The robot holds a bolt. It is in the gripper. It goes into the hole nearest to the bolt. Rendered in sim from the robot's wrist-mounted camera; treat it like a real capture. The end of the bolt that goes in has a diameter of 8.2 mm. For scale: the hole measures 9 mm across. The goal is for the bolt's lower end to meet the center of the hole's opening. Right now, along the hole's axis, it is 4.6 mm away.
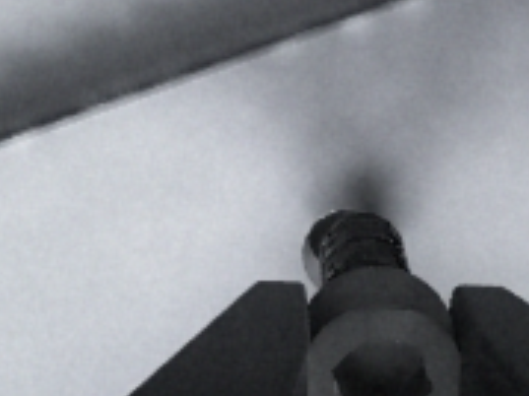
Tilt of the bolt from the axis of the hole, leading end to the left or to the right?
left
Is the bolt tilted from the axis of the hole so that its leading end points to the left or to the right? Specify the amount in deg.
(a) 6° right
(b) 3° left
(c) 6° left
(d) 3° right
b
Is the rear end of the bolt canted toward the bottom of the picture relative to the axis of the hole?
yes
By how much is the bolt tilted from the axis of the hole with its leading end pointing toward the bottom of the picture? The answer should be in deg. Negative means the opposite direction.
-11
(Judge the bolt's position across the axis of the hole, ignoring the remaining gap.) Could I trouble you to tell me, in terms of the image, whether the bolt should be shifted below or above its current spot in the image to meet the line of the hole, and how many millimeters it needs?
Below, 1 mm
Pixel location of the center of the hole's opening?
(347, 254)
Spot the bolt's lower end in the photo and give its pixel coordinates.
(361, 250)
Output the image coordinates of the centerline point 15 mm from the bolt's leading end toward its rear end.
(371, 312)
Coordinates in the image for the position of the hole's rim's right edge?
(392, 254)
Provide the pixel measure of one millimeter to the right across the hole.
9.9
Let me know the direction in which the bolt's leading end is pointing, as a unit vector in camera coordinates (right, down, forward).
[0.03, -0.23, 0.97]
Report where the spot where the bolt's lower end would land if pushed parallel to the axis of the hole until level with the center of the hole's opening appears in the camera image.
(360, 243)
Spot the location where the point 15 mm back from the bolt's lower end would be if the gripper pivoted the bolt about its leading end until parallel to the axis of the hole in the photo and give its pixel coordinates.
(363, 280)
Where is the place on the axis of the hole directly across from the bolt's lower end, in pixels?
(348, 262)
